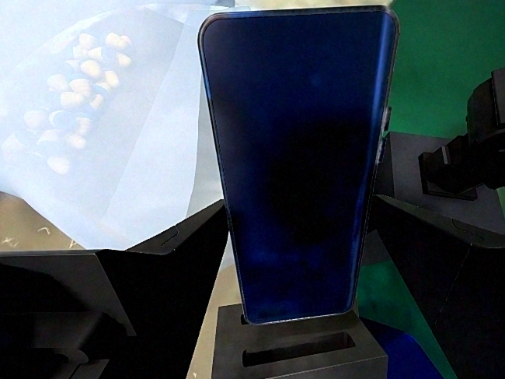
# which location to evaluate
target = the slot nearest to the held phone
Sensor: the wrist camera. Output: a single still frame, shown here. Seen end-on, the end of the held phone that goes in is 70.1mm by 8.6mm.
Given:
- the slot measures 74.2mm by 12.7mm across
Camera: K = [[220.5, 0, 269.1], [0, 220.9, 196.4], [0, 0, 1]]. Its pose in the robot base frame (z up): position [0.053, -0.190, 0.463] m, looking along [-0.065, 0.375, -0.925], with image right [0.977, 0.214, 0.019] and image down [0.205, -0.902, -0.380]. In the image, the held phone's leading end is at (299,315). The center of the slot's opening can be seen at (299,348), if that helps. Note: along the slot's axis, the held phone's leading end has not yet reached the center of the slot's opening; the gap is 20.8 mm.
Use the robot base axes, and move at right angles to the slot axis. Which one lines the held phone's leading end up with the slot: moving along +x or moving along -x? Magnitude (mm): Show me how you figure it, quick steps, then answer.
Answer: Move right ≈ -0.4 mm, along [0.97, 0.19, 0.14]
Move to the far side ≈ -4.2 mm, along [0.01, 0.56, -0.83]
x: -0.4 × 0.97 + -4.2 × 0.01 = -0.4 mm
So: -x, 0.4 mm

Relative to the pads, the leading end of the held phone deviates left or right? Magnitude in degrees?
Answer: Right, 1 deg

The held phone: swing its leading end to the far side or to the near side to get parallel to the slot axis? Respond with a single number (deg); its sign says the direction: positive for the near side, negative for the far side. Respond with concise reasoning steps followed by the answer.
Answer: If it were straight, the held phone would be seen about 51° from end-on
It's seen about 35° from end-on
Its rear end leans 51 - 35 = 16° to the near side, so its leading end points to the far side
So: 16

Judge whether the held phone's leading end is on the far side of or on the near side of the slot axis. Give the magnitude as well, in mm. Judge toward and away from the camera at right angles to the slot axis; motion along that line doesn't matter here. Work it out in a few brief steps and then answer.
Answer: Leading end at (299,315), slot at (299,348)
Gap along the axis ≈ 20.8 mm
Pushed straight in, it lands at (299,342)
Its miss has a component of 5.4 px to the far side
Scale that way ≈ 1.28 px/mm
Offset = 5.4 / 1.28 = 4.2 mm
So: Far side, 4.2 mm

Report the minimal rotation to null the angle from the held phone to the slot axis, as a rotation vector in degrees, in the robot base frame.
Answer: [-15, -3, -2]

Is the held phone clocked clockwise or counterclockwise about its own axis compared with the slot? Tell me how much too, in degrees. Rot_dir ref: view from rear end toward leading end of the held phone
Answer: Clockwise, 5 deg

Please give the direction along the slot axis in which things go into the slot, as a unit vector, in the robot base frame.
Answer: [0.23, -0.80, -0.55]

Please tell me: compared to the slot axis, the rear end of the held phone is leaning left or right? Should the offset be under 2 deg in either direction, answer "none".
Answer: none

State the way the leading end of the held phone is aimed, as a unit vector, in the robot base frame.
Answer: [0.21, -0.62, -0.75]

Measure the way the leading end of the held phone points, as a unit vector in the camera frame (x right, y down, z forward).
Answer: [0.06, 0.89, 0.45]

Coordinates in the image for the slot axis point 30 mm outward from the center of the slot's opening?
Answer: (298,307)

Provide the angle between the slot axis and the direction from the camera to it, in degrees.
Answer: 45 deg

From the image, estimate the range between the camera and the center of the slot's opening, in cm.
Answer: 17.6 cm

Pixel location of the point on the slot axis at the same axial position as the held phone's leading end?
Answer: (298,320)
